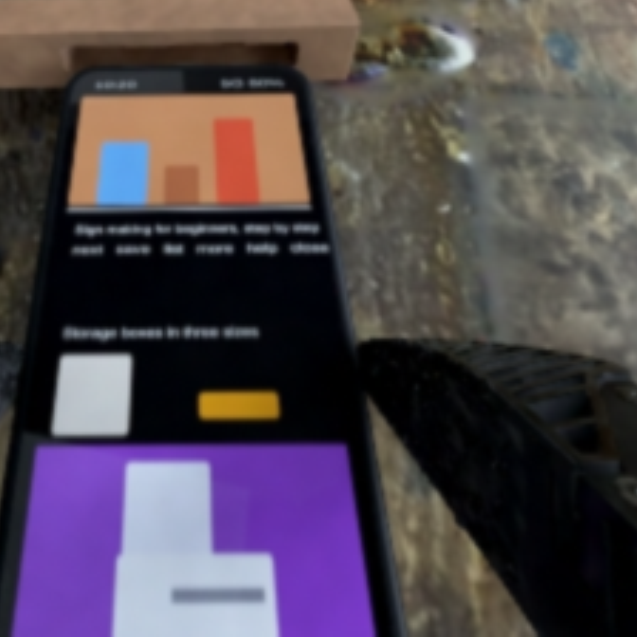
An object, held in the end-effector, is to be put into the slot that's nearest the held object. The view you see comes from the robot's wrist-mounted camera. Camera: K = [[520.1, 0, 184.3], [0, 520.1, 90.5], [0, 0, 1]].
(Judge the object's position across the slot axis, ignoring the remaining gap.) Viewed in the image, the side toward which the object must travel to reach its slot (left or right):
Left
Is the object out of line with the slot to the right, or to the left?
right
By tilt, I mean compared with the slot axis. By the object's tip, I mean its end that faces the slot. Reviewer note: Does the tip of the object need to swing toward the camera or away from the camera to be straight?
The tip needs to swing 13° away from the camera.
